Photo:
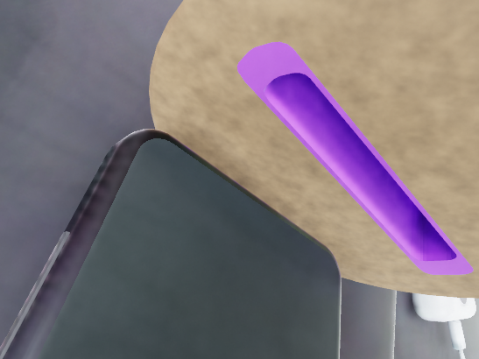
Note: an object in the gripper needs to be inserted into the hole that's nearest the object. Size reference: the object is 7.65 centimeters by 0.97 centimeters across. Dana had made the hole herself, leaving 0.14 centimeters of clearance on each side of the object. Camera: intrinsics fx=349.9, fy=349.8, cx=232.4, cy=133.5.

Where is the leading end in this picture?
(250, 199)
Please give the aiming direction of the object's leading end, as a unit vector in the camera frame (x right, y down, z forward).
[0.21, -0.76, 0.61]
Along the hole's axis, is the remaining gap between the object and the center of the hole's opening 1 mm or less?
no
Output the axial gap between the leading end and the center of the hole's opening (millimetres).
14 mm
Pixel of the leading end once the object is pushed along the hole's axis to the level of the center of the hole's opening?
(265, 159)
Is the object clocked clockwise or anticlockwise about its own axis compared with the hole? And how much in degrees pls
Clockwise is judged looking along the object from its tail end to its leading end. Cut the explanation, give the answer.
0°
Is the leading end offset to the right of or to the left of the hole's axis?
left
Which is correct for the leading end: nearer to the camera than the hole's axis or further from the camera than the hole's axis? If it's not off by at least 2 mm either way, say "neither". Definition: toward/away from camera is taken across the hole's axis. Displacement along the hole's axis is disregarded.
neither
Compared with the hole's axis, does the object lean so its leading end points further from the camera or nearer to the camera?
nearer
